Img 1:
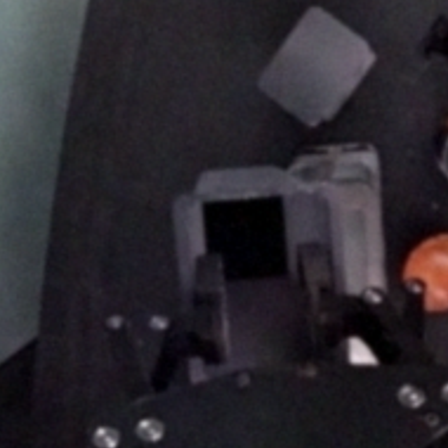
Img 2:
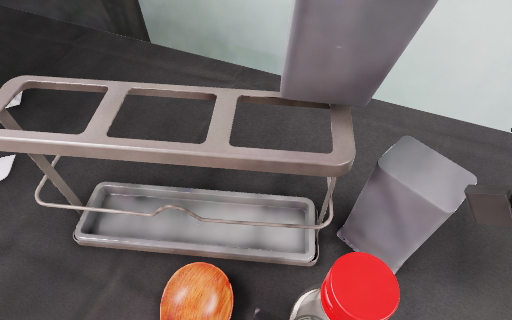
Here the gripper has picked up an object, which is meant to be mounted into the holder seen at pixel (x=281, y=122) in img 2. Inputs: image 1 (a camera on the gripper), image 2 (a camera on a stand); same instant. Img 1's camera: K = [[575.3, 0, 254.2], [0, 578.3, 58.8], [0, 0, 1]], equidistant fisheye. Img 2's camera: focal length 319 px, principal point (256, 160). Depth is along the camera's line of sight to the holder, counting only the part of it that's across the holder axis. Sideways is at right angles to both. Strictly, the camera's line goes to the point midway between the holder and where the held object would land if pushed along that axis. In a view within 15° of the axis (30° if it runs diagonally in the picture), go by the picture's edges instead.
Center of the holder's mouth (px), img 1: (323, 267)
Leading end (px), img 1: (244, 225)
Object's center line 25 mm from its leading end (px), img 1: (246, 234)
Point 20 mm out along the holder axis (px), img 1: (319, 280)
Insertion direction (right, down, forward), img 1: [0.19, 0.03, 0.98]
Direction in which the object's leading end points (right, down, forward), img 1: [-0.07, 0.11, 0.99]
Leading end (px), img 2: (324, 76)
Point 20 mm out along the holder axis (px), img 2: (284, 97)
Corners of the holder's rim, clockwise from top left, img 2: (237, 94), (330, 100), (333, 154), (227, 146)
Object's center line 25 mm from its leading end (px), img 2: (334, 51)
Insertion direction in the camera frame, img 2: [0.00, 0.61, 0.79]
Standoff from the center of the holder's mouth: 7.7 mm
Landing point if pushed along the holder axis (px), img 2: (322, 85)
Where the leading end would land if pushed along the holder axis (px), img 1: (247, 221)
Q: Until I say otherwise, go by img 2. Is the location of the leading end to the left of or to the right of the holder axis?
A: Right
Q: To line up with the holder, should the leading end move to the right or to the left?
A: Left
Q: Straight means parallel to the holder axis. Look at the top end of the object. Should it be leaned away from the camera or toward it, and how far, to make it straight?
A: Away from the camera, 15 degrees
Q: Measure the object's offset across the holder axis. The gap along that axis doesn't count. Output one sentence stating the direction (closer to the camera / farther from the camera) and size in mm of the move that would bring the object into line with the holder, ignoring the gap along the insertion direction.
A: Move it 40.2 mm closer to the camera.
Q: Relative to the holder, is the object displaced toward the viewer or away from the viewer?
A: Away from the viewer
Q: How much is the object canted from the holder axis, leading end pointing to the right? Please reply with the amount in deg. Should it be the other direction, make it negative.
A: -5
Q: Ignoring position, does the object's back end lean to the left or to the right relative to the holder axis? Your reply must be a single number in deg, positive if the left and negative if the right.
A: -5
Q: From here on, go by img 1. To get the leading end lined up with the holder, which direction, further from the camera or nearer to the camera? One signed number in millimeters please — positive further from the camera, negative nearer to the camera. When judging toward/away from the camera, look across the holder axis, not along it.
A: 4.2
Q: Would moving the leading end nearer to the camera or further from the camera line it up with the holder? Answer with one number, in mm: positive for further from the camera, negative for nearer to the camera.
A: 4.2
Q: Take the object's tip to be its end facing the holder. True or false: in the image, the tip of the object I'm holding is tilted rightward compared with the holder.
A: False
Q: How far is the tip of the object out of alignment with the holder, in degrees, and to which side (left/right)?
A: 12 degrees, left
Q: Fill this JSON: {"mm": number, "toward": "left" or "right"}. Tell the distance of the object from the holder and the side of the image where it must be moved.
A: {"mm": 46.0, "toward": "right"}
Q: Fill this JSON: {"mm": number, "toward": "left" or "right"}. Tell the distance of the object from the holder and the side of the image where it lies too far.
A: {"mm": 46.0, "toward": "left"}
